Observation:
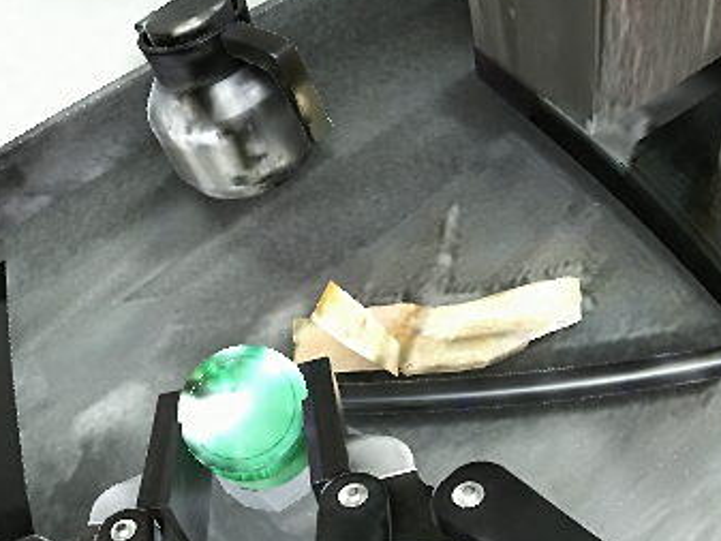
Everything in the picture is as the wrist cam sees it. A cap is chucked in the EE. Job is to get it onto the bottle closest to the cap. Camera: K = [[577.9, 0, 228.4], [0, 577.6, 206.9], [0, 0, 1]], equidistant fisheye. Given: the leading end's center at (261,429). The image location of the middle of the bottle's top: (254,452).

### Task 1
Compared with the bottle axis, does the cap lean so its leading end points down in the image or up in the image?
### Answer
Up

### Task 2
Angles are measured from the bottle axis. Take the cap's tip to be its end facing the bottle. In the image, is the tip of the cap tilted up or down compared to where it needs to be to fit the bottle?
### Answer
up

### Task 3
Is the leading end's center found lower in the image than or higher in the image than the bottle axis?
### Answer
Higher

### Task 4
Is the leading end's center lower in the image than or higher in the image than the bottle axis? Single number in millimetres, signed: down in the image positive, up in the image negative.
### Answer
-2.7

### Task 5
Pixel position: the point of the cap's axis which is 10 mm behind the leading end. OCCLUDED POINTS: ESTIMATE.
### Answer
(250,418)

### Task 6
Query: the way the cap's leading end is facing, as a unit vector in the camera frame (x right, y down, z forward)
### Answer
[0.28, 0.58, 0.76]

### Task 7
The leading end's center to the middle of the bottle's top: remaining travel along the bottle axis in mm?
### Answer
7.9 mm

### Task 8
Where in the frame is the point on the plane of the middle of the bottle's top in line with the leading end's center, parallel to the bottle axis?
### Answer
(270,440)

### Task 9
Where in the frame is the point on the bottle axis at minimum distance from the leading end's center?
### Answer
(244,441)
